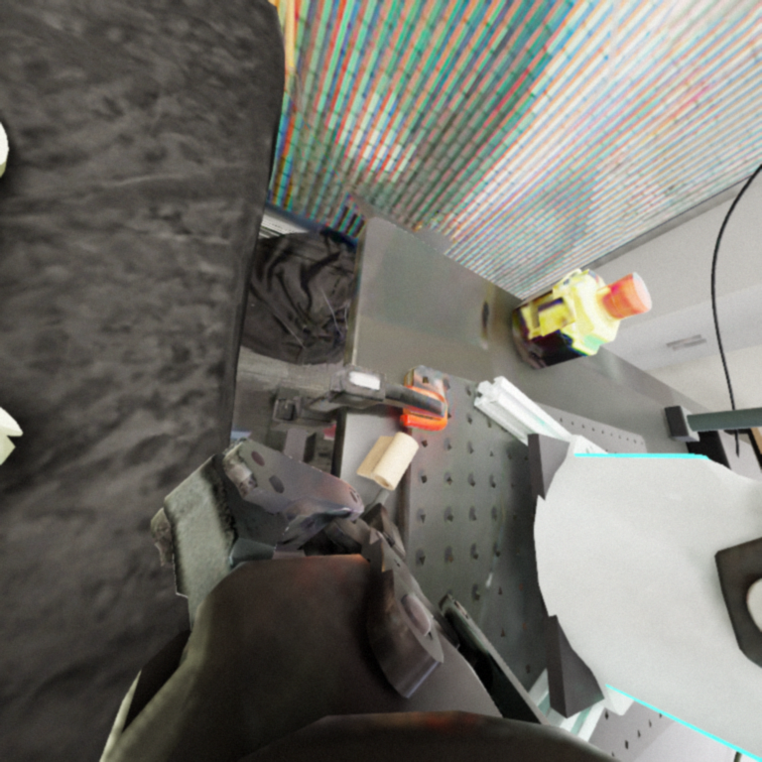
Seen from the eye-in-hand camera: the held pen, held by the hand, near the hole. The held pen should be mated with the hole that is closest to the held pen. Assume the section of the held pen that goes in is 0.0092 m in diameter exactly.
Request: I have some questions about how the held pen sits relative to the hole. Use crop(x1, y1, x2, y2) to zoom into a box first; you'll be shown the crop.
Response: crop(330, 430, 430, 530)
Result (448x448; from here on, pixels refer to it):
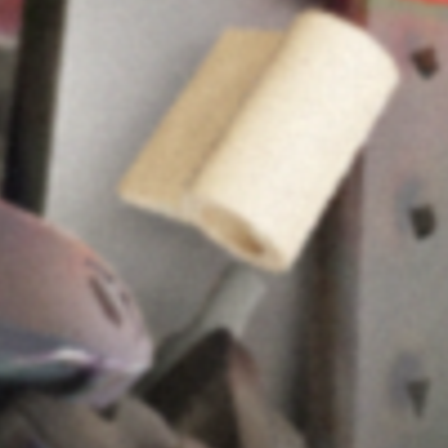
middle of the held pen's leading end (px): (244, 275)
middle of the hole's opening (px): (232, 232)
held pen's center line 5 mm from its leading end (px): (225, 308)
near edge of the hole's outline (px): (237, 223)
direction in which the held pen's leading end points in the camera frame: [0.50, -0.61, 0.61]
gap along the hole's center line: 4 mm
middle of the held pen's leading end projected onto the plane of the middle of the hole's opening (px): (261, 248)
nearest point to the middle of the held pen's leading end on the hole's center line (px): (215, 259)
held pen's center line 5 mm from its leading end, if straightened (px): (224, 309)
